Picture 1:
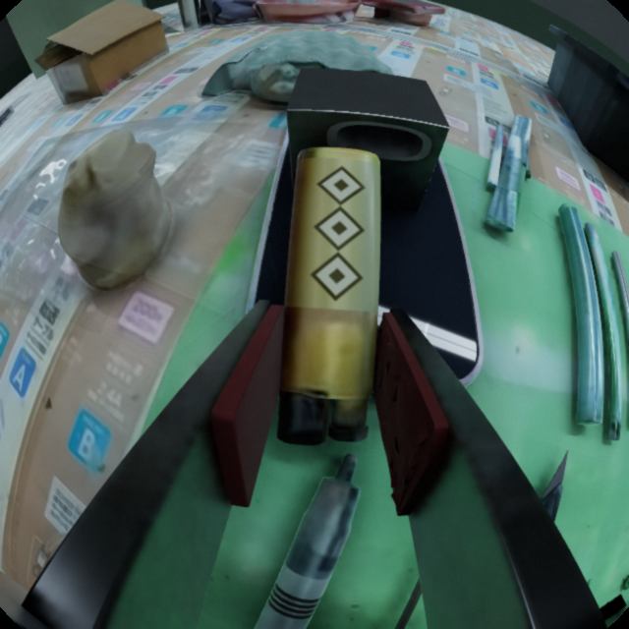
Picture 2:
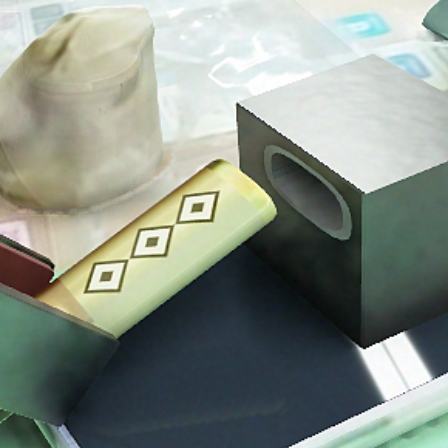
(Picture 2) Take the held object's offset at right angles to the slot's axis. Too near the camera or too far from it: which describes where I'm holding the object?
Too far from it.

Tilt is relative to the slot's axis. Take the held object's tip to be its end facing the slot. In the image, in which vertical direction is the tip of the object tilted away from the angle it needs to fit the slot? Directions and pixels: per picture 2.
Up

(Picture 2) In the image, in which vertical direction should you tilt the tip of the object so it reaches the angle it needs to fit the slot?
Down

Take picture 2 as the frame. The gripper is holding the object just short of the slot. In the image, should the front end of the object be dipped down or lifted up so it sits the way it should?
down

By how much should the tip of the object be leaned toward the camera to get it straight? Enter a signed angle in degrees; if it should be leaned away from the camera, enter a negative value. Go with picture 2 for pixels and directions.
-12°

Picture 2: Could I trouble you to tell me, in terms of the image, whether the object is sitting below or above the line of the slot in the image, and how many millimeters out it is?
Above, 5.9 mm

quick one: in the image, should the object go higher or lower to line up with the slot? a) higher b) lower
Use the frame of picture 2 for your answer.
b

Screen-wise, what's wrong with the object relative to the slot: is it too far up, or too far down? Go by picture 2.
It's too far up on the screen.
